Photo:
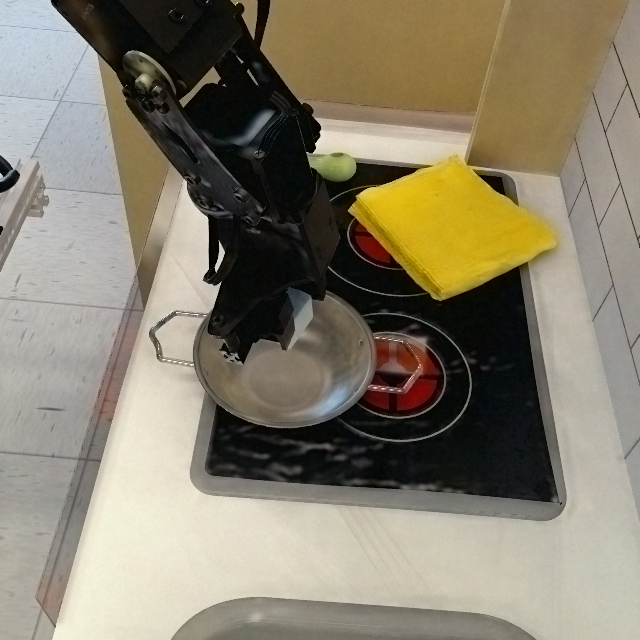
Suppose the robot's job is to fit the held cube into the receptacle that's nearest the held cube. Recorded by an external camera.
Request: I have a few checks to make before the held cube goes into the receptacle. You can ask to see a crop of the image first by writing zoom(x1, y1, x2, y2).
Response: zoom(80, 120, 450, 490)
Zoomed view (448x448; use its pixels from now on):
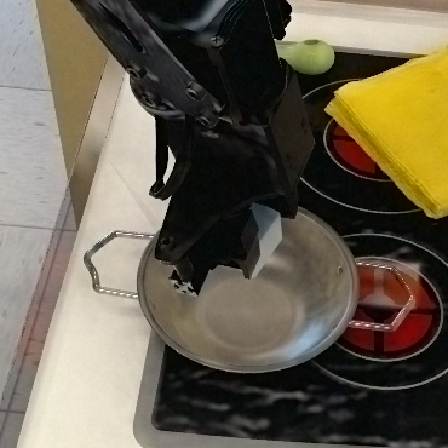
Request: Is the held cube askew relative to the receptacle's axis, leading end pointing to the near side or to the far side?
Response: far side
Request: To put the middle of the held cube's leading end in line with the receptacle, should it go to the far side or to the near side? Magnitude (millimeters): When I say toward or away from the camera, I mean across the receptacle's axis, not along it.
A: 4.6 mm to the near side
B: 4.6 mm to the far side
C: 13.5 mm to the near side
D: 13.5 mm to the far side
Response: C
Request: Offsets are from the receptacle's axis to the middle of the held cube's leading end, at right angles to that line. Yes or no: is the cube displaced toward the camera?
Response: No
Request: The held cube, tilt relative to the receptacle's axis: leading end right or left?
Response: right
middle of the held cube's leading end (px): (245, 246)
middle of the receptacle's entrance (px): (248, 276)
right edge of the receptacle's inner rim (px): (351, 281)
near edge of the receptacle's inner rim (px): (245, 365)
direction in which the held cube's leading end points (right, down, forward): [0.01, 0.49, 0.87]
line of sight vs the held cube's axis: 29°
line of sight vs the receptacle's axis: 38°
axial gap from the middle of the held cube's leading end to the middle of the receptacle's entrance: 4.8 mm
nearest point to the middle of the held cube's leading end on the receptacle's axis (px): (249, 269)
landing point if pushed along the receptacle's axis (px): (244, 252)
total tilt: 12°
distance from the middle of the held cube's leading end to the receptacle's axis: 13.7 mm
